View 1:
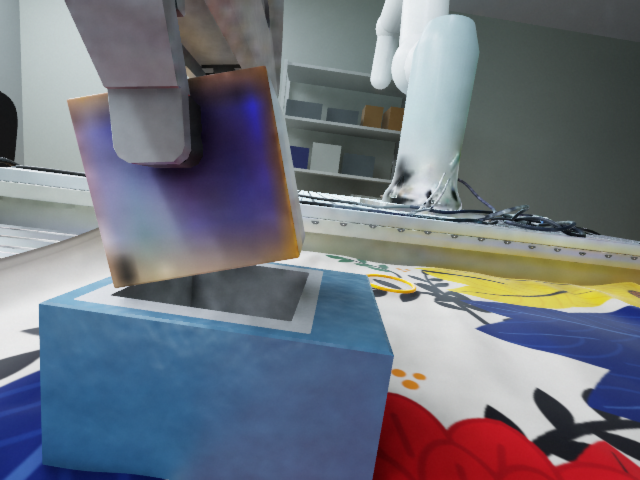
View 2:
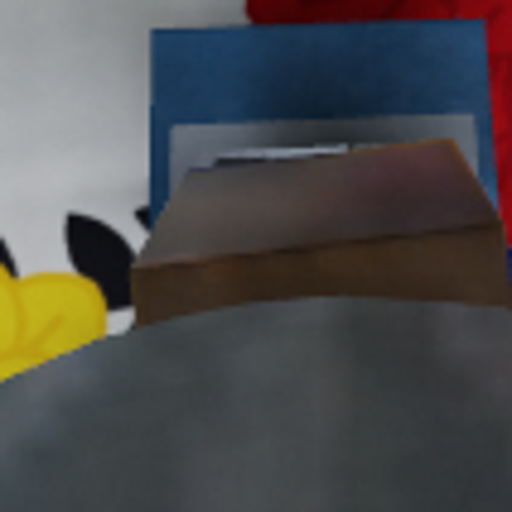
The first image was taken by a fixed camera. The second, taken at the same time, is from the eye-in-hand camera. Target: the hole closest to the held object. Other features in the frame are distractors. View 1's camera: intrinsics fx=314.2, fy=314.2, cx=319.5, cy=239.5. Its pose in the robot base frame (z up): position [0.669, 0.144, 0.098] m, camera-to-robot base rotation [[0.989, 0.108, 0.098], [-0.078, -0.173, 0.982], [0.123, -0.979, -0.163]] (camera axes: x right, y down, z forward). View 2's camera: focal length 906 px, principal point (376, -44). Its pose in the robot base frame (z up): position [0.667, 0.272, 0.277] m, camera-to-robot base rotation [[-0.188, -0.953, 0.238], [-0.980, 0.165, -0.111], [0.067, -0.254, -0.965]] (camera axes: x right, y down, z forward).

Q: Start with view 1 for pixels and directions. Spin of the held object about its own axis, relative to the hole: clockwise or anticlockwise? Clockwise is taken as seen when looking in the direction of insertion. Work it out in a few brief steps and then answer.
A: Across its leading end, its midline runs from (159, 269) to (303, 245)
Matched to the hole, that would run from (162, 267) to (302, 245)
So it's rolled about 4° anticlockwise
So: Anticlockwise
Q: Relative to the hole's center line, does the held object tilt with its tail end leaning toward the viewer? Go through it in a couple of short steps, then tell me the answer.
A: If it were straight, the held object would be seen about 76° from end-on
It's seen about 83° from end-on
Its tail end leans 83 - 76 = 7° away from the viewer, so its leading end points toward the viewer
So: No
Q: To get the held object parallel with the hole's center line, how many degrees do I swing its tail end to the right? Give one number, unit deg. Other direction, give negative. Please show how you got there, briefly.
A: Leading end at (231, 257)
50 mm back along its center line: (205, 130)
If it were straight, that would be at (241, 128)
The difference has a component of 36.8 px to the left
At about 2.77 px/mm, that's 36.8 / 2.77 = 13.3 mm
Its tail end leans asin(13.3 / 50) = 15° that way, so its leading end points to the right
So: +15
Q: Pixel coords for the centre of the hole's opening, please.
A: (231, 281)
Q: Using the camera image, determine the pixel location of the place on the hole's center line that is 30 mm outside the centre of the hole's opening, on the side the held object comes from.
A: (236, 209)
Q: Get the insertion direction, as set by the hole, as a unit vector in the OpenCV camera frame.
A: [-0.12, 0.98, 0.16]
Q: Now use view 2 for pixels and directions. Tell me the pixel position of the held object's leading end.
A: (335, 283)
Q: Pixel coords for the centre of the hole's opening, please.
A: (329, 278)
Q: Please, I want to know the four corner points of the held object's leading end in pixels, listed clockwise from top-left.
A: (185, 168), (453, 136), (481, 395), (216, 431)
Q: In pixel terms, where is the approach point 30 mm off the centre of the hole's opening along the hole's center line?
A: (332, 291)
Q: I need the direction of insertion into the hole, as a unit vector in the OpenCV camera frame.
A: [-0.07, 0.25, 0.96]
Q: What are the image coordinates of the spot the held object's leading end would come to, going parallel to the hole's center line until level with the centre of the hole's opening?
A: (334, 279)
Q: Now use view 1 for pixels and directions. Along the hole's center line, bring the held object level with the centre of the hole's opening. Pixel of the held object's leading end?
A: (229, 282)
